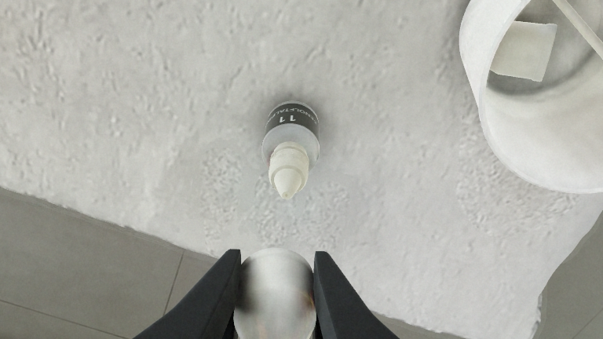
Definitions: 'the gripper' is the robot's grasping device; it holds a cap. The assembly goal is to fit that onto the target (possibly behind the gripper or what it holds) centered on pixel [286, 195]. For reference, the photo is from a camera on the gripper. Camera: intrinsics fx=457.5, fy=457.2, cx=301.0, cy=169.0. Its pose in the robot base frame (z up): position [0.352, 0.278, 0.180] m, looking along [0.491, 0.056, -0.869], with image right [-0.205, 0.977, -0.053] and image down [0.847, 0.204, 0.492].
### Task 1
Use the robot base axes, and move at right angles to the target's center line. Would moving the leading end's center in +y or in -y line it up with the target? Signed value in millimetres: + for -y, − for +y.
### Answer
+0.6

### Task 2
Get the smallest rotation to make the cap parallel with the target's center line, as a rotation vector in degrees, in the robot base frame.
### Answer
[5, 7, 0]

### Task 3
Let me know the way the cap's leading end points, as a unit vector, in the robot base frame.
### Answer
[0.12, -0.08, -0.99]

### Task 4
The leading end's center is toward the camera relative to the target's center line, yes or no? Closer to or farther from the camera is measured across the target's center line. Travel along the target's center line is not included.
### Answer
No

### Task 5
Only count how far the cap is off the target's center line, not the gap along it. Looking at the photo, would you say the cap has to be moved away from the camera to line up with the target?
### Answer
No

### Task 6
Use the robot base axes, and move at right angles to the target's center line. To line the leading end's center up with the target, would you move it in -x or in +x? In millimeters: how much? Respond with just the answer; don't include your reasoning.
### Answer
-x, 2.3 mm

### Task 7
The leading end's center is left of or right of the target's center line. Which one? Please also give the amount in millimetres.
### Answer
Right, 0.4 mm

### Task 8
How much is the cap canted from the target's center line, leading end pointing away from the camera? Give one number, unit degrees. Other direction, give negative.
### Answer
+7

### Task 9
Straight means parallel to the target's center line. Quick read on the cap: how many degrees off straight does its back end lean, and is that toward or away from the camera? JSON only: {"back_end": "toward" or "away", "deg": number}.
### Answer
{"back_end": "toward", "deg": 7}

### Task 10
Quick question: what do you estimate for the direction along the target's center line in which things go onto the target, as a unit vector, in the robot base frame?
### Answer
[0.00, 0.00, -1.00]

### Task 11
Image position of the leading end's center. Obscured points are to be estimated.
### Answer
(275,279)

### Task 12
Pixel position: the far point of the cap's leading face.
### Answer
(271,309)

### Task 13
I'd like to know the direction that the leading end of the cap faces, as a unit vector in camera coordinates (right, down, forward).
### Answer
[-0.05, -0.40, 0.91]

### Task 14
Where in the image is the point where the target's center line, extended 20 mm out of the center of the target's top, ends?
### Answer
(280,234)

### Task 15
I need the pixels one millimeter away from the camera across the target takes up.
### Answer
2.6

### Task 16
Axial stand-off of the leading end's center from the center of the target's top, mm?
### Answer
35.5 mm

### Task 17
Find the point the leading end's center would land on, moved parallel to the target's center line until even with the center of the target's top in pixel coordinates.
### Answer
(286,201)

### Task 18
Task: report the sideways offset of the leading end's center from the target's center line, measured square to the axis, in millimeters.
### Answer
2.4 mm

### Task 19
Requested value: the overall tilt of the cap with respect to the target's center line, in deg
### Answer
8°
